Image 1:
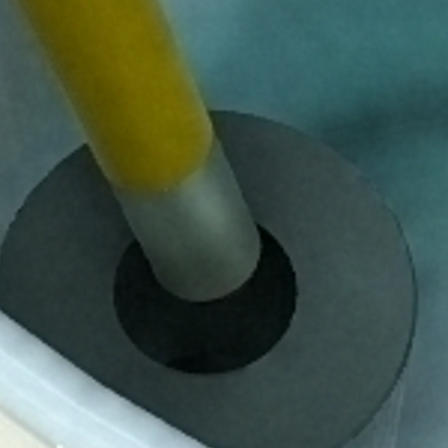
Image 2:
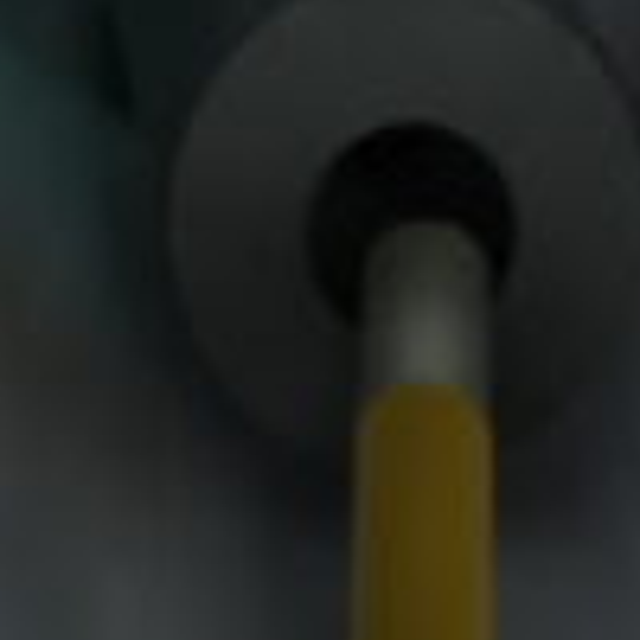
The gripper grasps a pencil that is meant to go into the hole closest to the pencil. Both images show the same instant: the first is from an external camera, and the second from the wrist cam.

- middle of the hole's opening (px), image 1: (205, 290)
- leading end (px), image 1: (214, 268)
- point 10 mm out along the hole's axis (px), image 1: (205, 220)
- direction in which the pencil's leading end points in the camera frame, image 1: [0.21, 0.51, 0.83]
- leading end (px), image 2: (426, 256)
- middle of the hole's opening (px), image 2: (411, 236)
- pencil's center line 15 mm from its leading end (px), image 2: (423, 440)
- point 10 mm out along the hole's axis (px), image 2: (436, 318)
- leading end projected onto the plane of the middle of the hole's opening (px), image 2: (417, 227)
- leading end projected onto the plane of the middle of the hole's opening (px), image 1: (213, 293)
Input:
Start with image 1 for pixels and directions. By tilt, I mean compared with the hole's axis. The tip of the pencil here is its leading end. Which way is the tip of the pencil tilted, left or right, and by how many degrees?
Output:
Right, 14 degrees
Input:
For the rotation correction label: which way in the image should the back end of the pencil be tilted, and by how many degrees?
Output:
Right, 14°
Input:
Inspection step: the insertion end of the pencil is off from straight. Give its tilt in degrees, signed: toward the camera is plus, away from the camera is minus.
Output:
5°
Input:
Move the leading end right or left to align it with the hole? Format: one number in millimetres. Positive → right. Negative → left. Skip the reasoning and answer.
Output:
-1
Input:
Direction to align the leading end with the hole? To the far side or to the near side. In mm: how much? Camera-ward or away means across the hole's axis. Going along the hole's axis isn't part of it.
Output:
0 mm
